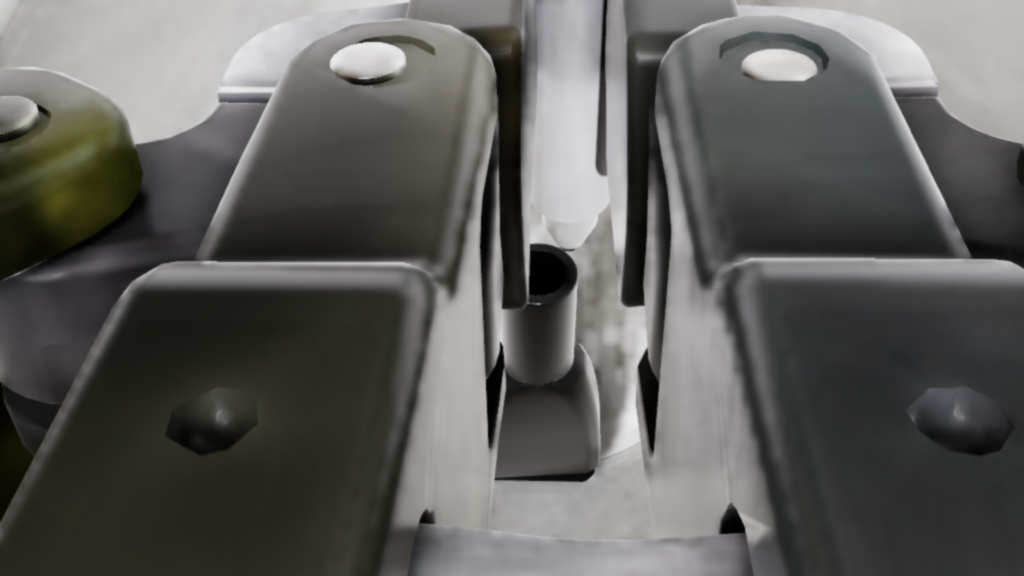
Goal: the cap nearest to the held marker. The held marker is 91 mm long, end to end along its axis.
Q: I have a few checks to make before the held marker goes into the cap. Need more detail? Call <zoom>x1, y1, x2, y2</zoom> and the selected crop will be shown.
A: <zoom>410, 60, 700, 350</zoom>
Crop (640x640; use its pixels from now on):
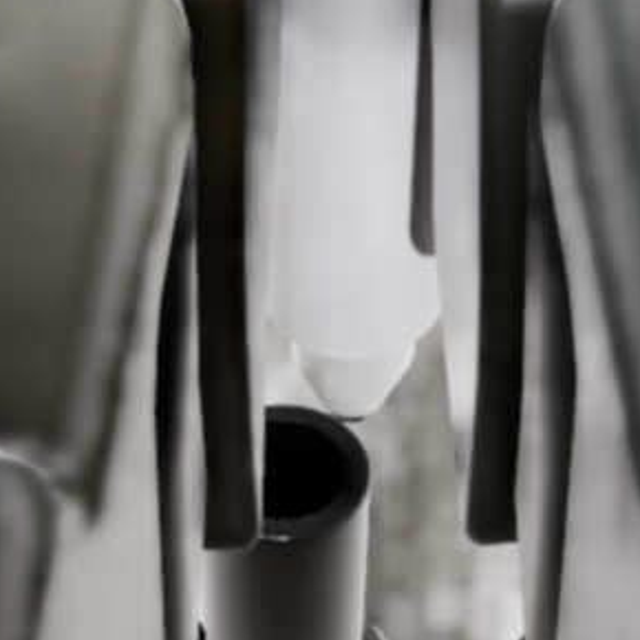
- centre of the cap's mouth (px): (282, 469)
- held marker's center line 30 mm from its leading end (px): (356, 124)
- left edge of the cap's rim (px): (217, 467)
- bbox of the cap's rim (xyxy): [218, 419, 347, 519]
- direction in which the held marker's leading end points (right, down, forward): [0.03, 0.44, 0.90]
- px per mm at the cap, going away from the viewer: 13.5
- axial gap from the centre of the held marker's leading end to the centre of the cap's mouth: 1.0 mm
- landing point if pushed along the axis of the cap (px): (351, 431)

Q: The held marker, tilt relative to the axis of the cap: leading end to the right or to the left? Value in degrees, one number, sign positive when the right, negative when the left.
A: 0.9

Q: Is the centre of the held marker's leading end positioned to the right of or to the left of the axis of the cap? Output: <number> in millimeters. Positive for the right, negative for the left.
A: 3.9

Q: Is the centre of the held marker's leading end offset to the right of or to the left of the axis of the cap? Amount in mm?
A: right, 3.9 mm

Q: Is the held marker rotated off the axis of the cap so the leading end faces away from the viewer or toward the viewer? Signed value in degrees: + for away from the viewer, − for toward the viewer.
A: 12.2

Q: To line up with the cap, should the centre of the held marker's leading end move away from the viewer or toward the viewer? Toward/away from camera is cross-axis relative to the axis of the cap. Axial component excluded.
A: toward

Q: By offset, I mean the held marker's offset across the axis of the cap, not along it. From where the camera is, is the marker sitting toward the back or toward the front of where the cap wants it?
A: back
